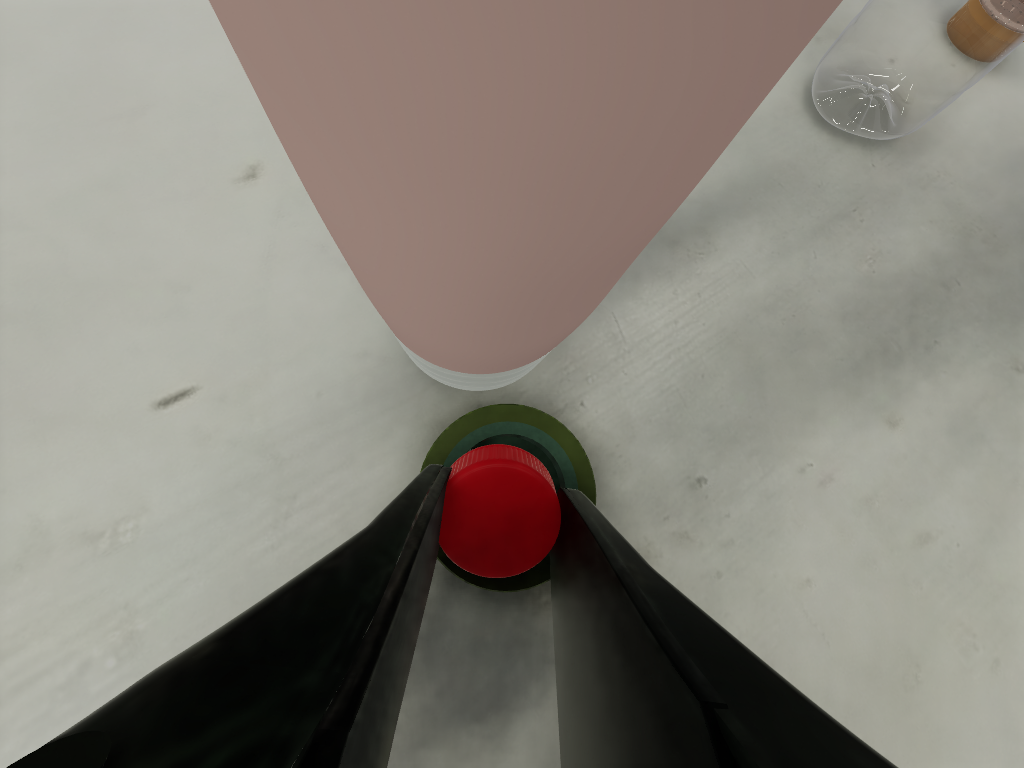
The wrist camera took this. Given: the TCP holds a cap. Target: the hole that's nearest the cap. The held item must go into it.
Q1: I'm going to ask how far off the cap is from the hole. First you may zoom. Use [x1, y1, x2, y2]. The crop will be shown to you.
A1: [390, 360, 630, 600]
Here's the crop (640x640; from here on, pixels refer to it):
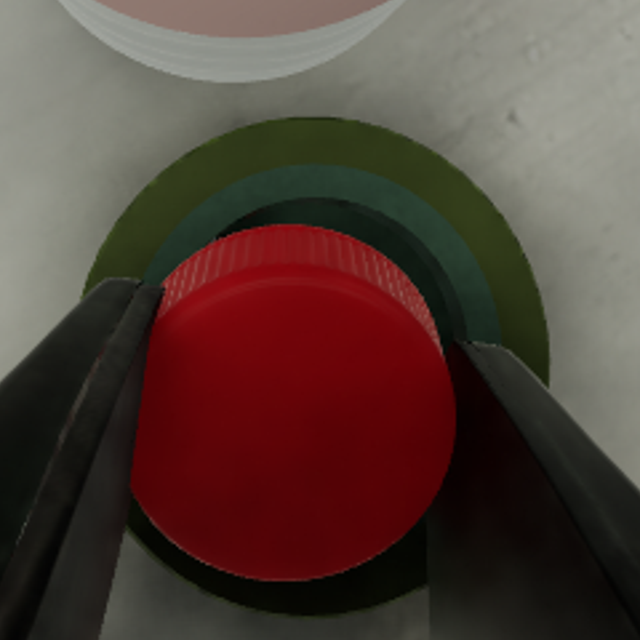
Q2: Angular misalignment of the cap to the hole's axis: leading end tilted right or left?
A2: right
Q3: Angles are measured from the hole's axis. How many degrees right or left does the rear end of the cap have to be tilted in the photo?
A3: 3.5° right.
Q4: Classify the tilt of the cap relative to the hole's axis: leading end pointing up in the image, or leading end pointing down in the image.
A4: up
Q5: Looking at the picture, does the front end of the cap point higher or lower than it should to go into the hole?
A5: higher
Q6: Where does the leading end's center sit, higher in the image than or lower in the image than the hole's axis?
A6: lower
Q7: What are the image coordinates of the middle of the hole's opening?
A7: (317, 352)
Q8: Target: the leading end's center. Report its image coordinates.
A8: (287, 373)
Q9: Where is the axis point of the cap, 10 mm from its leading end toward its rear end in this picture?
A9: (287, 424)
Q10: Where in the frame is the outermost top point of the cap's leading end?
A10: (289, 223)
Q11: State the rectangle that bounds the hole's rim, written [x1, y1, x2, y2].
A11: [160, 197, 468, 520]
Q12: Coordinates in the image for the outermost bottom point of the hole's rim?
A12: (317, 521)
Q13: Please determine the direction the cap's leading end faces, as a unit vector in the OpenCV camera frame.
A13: [-0.04, -0.15, 0.99]
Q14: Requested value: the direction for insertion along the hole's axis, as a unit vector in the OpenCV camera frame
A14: [-0.11, 0.25, 0.96]
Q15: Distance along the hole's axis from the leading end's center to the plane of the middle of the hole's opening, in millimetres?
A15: Can't tell exactly from nearly end-on: roughly 0 to 12 mm. A side view would help.
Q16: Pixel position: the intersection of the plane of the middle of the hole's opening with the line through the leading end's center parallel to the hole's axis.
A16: (280, 368)
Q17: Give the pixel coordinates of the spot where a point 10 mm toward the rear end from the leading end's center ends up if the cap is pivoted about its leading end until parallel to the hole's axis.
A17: (295, 379)
